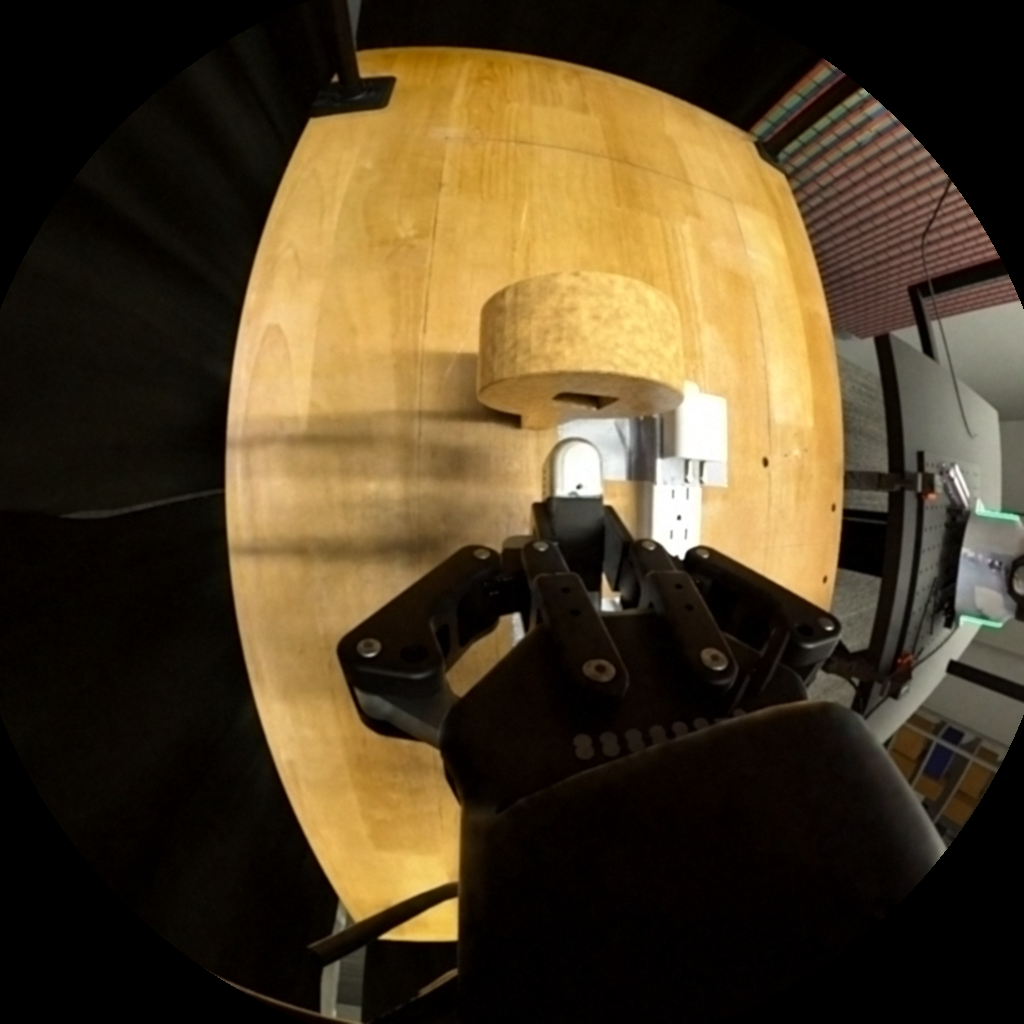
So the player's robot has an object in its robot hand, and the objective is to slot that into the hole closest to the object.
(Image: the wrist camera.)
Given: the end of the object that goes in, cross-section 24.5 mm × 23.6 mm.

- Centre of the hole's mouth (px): (581, 401)
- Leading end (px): (571, 442)
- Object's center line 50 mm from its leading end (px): (571, 557)
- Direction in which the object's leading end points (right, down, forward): [0.02, -1.00, 0.08]
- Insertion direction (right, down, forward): [0.02, -1.00, -0.07]
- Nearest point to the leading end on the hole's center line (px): (581, 442)
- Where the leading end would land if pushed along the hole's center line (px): (571, 401)
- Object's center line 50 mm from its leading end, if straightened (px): (568, 555)
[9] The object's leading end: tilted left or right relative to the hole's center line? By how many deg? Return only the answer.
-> Left, 1°
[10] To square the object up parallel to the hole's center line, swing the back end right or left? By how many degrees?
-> Left, 1°
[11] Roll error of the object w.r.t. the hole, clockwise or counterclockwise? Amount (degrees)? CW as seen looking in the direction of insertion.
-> Counterclockwise, 7°
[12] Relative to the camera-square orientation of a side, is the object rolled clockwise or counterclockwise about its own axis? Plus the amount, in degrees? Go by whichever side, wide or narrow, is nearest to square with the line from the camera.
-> Clockwise, 12°
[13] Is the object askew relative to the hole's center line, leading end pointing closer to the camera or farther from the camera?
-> Farther
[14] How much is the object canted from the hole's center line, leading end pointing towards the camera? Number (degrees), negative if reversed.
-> -9
